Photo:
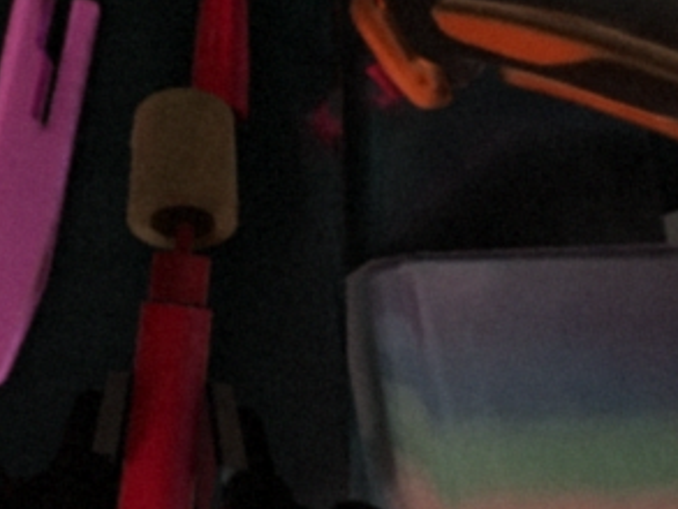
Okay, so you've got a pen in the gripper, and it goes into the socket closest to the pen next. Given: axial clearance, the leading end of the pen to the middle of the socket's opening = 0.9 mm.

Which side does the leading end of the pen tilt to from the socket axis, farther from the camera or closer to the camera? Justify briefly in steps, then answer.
If it were straight, the pen would be seen about 59° from end-on
It's seen about 84° from end-on
Its tail end leans 84 - 59 = 25° farther from the camera, so its leading end points closer to the camera
Answer: closer

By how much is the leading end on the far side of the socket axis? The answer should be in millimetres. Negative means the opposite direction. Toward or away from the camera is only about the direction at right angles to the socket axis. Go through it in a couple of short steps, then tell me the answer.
Leading end at [185, 222], socket at [182, 223]
Gap along the axis ≈ 0.9 mm
Pushed straight in, it lands at [185, 220]
Its miss has a component of 3.2 px closer to the camera
Scale that way ≈ 1.91 px/mm
Offset = 3.2 / 1.91 = 1.7 mm
Answer: -1.7

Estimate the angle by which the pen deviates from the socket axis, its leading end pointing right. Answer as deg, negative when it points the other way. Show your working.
Leading end at [185, 222]
50 mm back along its center line: [164, 417]
If it were straight, that would be at [182, 413]
The difference has a component of 18.2 px left
At about 4.16 px/mm, that's 18.2 / 4.16 = 4.4 mm
Its tail end leans asin(4.4 / 50) = 5° that way, so its leading end points right
Answer: 5

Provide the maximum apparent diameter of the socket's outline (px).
66

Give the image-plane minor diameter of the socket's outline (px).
35

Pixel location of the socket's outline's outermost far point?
[182, 240]

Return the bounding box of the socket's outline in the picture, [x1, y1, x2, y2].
[149, 205, 215, 240]

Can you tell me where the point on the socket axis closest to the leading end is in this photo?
[182, 226]
